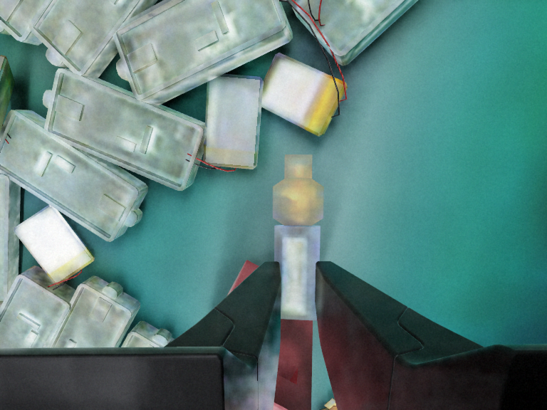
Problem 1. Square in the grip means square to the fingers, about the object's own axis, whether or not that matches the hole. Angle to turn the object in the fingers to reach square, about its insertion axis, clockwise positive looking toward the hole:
-7°
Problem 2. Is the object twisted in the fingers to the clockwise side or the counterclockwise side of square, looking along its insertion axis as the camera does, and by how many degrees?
the clockwise side, 7 degrees
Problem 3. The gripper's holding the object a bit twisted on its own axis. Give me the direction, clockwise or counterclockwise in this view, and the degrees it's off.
Clockwise, 7°
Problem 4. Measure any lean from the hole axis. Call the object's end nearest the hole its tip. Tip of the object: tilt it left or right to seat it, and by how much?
Left by 28°
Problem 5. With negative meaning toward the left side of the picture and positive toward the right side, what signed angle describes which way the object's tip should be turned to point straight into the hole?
-28°
